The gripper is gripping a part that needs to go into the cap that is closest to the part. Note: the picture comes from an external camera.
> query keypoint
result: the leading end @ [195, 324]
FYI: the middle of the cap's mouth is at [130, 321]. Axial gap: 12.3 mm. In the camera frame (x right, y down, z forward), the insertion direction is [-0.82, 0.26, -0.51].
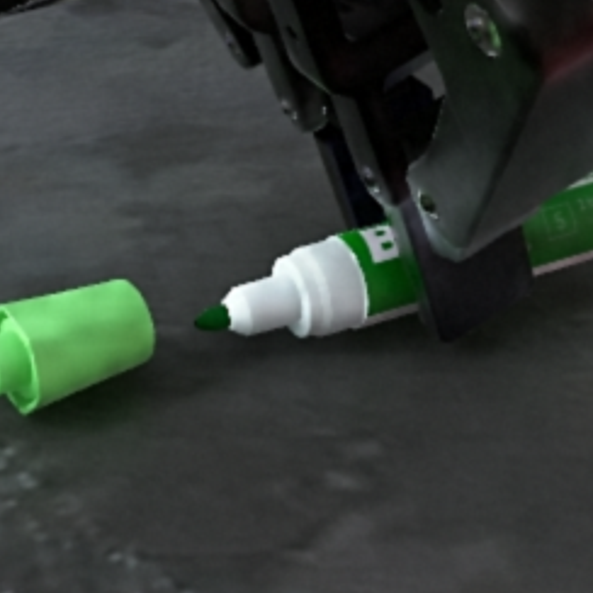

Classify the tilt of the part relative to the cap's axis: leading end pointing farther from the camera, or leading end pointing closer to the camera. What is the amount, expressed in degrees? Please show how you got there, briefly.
Leading end at [195, 324]
50 mm back along its center line: [433, 257]
If it were straight, that would be at [393, 255]
The difference has a component of 43.2 px closer to the camera
At about 3.54 px/mm, that's 43.2 / 3.54 = 12.2 mm
Its rear end leans asin(12.2 / 50) = 14° that way, so its leading end points farther from the camera
=> 14° farther

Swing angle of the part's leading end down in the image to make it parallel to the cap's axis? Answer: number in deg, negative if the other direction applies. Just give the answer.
3

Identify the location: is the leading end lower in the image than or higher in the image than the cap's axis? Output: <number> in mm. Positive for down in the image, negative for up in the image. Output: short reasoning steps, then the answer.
Leading end at [195, 324], cap at [130, 321]
Gap along the axis ≈ 12.3 mm
Pushed straight in, it lands at [138, 344]
Its miss has a component of 24.6 px down in the image
Scale that way ≈ 5.75 px/mm
Offset = 24.6 / 5.75 = 4.3 mm
=> 4.3

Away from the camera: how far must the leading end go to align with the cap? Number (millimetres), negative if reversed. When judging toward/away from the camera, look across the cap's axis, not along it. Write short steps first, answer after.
Leading end at [195, 324], cap at [130, 321]
Gap along the axis ≈ 12.3 mm
Pushed straight in, it lands at [138, 344]
Its miss has a component of 0.7 px closer to the camera
Scale that way ≈ 2.71 px/mm
Offset = 0.7 / 2.71 = 0.3 mm
=> 0.3
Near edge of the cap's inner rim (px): [148, 314]
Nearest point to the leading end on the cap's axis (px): [187, 302]
